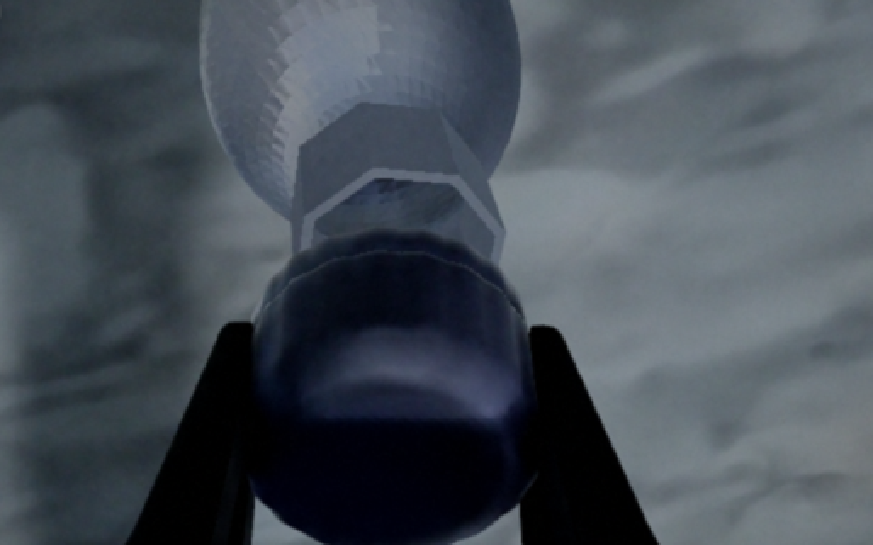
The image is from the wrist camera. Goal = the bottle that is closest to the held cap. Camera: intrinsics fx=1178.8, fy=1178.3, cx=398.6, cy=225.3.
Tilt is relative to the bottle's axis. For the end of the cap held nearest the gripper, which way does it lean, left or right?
left

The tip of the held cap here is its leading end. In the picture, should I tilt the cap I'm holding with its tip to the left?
Yes

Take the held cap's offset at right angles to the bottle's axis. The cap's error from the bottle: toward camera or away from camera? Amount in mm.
Away from camera, 2 mm.

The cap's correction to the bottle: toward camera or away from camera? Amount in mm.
Toward camera, 2 mm.

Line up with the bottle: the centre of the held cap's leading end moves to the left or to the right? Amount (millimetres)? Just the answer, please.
3 mm right

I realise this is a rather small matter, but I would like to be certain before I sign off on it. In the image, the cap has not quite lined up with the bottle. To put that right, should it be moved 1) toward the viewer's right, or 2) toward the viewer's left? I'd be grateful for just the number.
1

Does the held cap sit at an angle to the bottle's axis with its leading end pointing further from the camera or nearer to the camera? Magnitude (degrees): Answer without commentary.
5° nearer

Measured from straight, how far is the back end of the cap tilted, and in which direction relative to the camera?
5°, away from the camera

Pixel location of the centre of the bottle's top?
(400, 260)

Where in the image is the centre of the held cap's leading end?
(389, 327)

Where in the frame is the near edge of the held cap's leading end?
(367, 220)

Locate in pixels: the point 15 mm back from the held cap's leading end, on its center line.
(390, 411)

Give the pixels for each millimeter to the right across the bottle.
7.4

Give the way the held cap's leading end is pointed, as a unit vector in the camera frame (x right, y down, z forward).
[-0.02, -0.58, 0.81]

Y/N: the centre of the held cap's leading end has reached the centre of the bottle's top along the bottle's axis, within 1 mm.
No

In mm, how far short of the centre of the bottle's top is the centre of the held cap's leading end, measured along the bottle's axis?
13 mm

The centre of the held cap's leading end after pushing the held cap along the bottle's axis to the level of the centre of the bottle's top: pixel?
(380, 274)

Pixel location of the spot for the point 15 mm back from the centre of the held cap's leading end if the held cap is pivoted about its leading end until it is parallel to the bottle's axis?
(401, 401)
